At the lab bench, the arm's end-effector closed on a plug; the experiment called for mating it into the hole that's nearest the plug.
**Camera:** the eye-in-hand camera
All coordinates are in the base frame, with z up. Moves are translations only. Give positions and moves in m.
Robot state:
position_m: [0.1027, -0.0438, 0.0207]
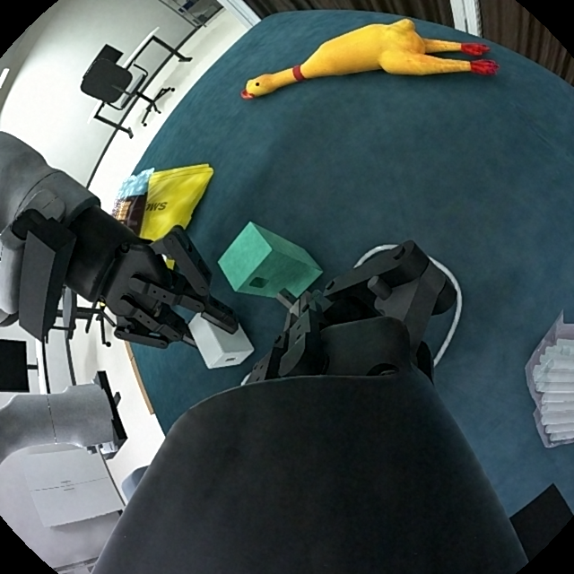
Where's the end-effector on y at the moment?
-0.0438
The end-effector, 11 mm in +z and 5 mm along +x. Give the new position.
[0.1077, -0.0438, 0.0317]
